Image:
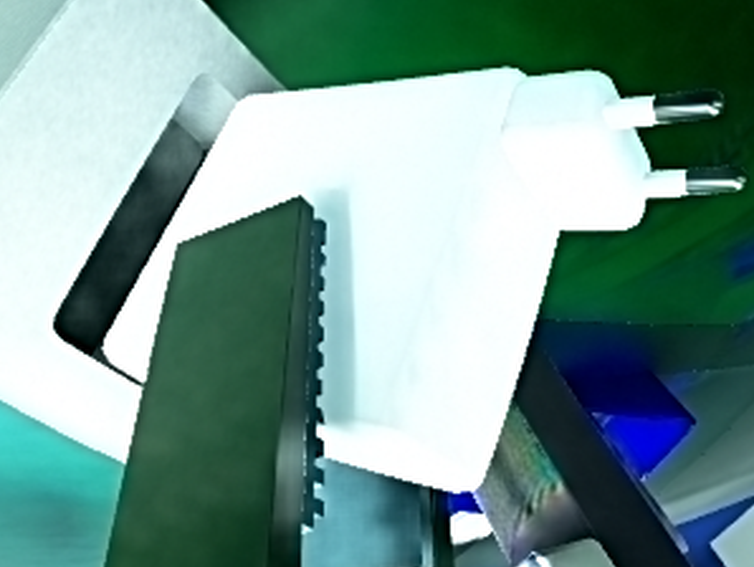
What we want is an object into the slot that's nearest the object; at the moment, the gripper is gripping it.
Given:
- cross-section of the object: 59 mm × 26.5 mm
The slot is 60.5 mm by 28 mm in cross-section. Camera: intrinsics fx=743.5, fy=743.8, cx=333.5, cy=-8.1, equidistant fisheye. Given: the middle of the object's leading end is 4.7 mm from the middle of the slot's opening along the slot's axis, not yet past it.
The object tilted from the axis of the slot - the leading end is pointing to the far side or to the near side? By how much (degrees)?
Near side, 1°
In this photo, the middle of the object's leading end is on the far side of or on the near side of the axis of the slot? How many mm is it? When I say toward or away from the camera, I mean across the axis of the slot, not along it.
Far side, 5.5 mm
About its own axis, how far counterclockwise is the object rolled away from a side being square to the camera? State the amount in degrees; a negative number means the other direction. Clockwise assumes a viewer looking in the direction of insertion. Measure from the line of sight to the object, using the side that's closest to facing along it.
-25
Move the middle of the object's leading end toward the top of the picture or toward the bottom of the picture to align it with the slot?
Up
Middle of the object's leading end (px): (213, 250)
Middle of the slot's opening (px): (178, 230)
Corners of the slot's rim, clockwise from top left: (202, 65), (285, 147), (158, 396), (45, 330)
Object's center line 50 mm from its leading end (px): (431, 273)
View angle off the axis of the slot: 36°
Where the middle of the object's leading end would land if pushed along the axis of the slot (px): (198, 248)
